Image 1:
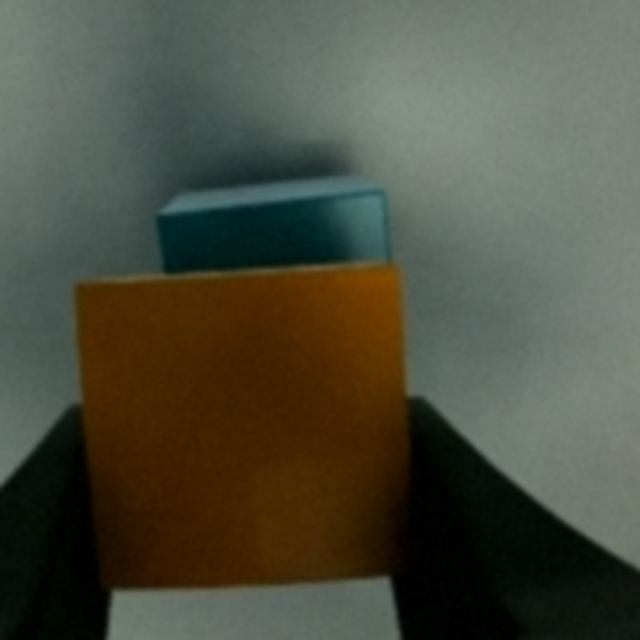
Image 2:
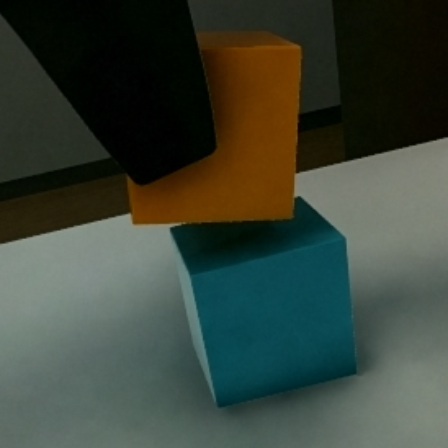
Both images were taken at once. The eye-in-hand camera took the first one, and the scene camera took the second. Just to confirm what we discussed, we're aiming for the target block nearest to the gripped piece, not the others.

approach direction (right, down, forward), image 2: [0.18, 0.84, 0.51]

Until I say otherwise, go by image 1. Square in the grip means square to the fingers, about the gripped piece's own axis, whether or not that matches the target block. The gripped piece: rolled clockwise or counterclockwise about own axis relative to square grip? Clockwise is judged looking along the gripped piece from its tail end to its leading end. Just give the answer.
counterclockwise
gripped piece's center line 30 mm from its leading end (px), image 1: [246, 421]
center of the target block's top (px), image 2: [250, 230]
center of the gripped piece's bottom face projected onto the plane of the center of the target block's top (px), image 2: [209, 231]
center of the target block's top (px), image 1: [282, 314]
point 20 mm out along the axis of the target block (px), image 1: [286, 345]
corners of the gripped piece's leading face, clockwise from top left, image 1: [126, 275], [362, 262], [372, 493], [143, 505]

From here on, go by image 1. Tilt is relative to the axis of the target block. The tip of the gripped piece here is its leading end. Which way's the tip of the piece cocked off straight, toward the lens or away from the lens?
Away

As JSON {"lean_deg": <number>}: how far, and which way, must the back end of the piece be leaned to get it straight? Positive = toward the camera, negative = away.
{"lean_deg": -10}
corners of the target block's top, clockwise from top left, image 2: [167, 225], [301, 194], [347, 236], [189, 274]
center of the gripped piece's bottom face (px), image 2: [204, 200]
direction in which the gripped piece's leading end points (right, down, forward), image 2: [0.00, 0.87, 0.50]
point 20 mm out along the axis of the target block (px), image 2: [238, 156]
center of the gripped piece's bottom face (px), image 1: [250, 387]
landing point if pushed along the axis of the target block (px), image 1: [251, 371]
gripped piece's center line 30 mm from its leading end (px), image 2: [203, 81]

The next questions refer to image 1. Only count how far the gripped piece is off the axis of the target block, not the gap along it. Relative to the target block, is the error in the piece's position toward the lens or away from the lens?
Away from the lens

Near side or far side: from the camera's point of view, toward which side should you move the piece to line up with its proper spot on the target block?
Near side

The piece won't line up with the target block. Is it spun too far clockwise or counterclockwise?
It's spun 3° too far clockwise.

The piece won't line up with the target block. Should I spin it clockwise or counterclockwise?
Spin it 3° counterclockwise.

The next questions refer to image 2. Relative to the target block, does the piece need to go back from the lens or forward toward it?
Forward toward the lens, 5.3 mm.

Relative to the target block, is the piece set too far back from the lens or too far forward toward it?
Too far back from the lens, 5.3 mm.
